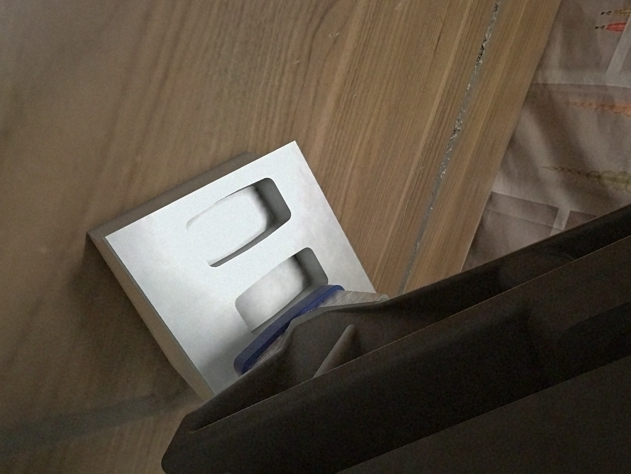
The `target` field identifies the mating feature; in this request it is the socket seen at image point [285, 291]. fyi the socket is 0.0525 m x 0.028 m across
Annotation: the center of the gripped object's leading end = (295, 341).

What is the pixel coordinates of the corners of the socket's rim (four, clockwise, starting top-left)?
(230, 299), (308, 242), (331, 284), (259, 345)

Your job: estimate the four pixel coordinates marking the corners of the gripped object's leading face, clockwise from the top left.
(226, 358), (323, 278), (351, 327), (263, 413)

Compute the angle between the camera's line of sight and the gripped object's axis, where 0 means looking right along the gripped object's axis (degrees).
30

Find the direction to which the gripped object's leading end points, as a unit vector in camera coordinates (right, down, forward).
[-0.52, 0.08, 0.85]

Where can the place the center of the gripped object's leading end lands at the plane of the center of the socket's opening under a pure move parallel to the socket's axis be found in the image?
(260, 330)

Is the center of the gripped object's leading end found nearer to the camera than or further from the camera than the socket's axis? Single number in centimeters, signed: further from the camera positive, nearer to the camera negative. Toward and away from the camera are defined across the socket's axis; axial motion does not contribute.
-0.94

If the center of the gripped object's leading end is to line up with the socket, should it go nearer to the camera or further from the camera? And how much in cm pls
0.94 cm further

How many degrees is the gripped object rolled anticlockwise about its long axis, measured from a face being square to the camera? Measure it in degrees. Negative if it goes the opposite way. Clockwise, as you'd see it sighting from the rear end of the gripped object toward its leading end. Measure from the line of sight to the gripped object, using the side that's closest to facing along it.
-33

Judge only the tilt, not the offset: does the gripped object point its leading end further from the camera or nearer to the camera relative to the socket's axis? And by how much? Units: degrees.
1° further

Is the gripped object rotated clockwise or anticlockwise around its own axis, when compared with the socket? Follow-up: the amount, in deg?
0°

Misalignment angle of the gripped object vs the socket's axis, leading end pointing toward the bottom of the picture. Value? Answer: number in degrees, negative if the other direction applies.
-1
